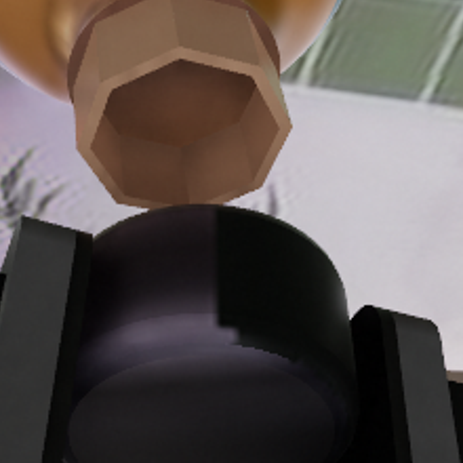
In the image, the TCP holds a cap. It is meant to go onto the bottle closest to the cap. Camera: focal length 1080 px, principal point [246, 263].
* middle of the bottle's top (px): [184, 138]
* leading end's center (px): [202, 297]
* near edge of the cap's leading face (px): [185, 194]
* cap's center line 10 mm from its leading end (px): [202, 373]
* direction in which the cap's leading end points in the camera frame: [-0.03, -0.72, 0.69]
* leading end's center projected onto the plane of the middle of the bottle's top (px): [182, 172]
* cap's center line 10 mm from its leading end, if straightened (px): [213, 371]

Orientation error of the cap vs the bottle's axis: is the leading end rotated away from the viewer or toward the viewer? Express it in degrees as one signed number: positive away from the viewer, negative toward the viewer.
0

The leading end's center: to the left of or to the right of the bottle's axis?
left

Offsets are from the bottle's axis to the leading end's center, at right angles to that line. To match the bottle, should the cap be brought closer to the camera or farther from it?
Closer

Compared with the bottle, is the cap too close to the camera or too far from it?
Too far

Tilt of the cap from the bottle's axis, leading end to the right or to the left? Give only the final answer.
right
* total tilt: 6 degrees
